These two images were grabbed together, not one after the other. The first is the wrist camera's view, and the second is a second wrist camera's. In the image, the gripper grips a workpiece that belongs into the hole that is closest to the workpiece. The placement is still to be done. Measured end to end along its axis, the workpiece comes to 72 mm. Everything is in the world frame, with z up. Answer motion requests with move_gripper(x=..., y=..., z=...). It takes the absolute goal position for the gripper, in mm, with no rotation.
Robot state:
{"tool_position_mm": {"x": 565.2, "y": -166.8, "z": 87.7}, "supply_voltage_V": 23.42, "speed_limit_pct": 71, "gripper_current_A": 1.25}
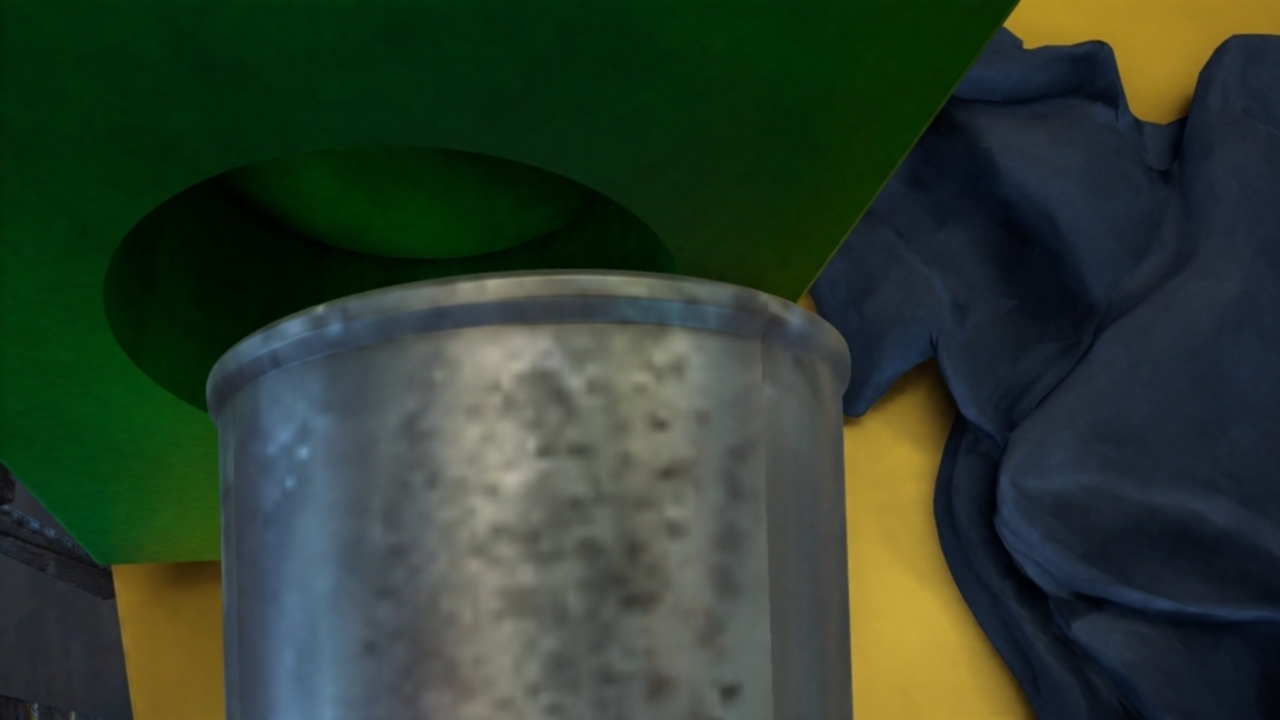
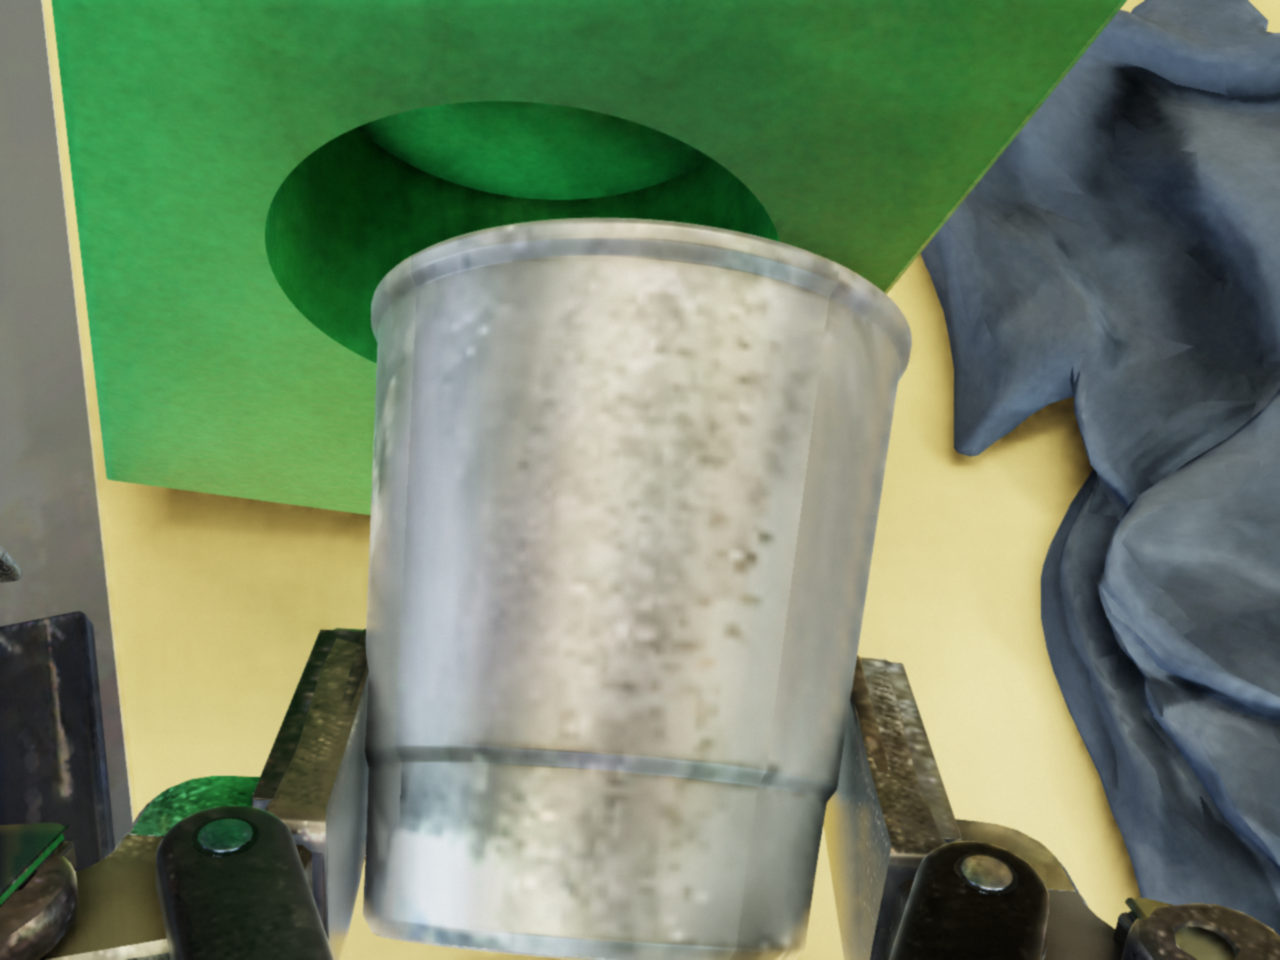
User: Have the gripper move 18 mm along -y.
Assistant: move_gripper(x=565.2, y=-184.8, z=87.7)
